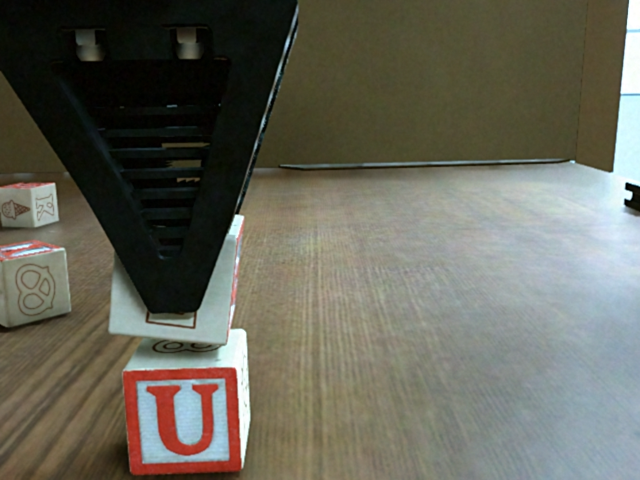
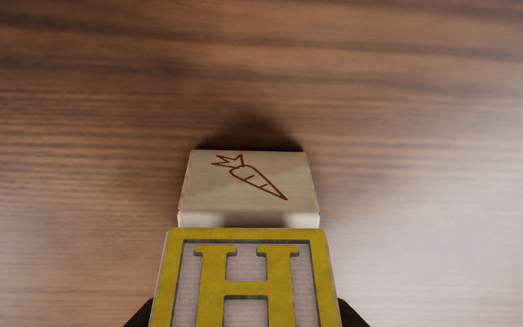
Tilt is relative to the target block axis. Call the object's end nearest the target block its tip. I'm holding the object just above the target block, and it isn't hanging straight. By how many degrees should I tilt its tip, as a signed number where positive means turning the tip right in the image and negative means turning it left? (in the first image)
8°
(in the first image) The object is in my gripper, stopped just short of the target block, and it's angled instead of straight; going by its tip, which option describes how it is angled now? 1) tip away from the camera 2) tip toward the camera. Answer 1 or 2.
1
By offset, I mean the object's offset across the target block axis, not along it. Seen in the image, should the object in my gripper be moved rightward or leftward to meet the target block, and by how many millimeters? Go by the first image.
Rightward, 2.9 mm
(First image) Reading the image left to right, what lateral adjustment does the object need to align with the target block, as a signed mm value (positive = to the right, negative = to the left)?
+2.9 mm
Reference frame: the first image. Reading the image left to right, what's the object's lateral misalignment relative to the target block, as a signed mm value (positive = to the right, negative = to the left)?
-2.9 mm
